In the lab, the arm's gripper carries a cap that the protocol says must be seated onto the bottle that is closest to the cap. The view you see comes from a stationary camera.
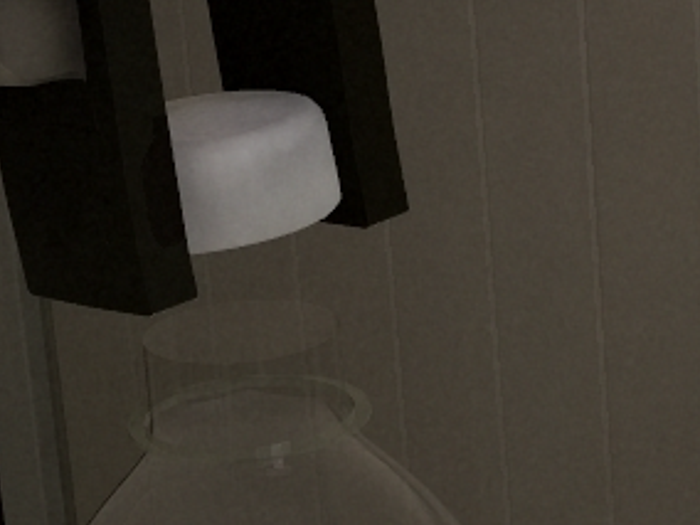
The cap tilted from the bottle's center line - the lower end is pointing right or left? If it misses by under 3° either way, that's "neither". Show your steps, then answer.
Lower end at (216, 219)
10 mm back along its center line: (201, 133)
If it were straight, that would be at (208, 133)
The difference has a component of 6.8 px left
At about 9.04 px/mm, that's 6.8 / 9.04 = 0.8 mm
Its top leans asin(0.8 / 10) = 5° that way, so its lower end points right
So: Right
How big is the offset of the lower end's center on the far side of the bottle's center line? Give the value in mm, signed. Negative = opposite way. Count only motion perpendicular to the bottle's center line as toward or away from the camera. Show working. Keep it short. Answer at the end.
Lower end at (216, 219), bottle at (241, 331)
Gap along the axis ≈ 13.0 mm
Pushed straight on, it lands at (227, 328)
Its miss has a component of 3.5 px away from the camera
Scale that way ≈ 2.77 px/mm
Offset = 3.5 / 2.77 = 1.3 mm
So: 1.3
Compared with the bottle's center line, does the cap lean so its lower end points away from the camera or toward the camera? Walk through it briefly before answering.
Lower end at (216, 219)
10 mm back along its center line: (201, 133)
If it were straight, that would be at (208, 133)
The difference has a component of 0.9 px away from the camera
At about 2.35 px/mm, that's 0.9 / 2.35 = 0.4 mm
Its top leans asin(0.4 / 10) = 2° that way, so its lower end points toward the camera
So: Toward
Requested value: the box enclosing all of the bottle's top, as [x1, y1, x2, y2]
[141, 300, 340, 363]
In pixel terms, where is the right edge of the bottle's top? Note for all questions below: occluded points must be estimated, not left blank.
(341, 321)
